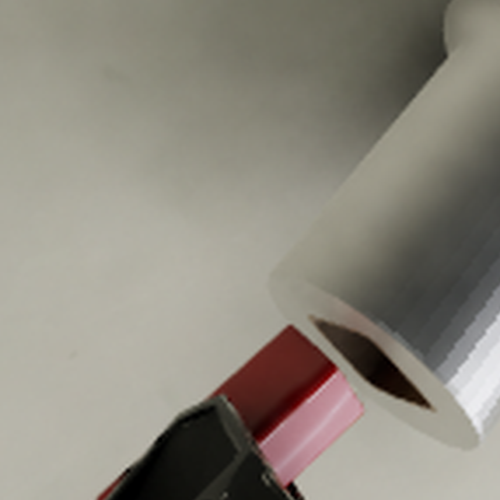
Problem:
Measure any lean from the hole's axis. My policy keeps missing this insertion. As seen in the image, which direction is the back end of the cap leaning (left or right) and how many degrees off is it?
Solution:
Left, 10 degrees
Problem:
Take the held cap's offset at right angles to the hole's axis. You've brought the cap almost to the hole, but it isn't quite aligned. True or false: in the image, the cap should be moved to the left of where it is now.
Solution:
False
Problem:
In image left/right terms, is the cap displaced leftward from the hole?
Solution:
Yes
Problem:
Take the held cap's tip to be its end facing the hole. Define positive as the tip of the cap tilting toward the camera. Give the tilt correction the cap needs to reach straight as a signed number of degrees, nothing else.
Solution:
-5
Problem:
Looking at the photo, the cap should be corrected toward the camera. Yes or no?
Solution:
No
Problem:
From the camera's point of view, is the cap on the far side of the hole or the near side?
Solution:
The near side
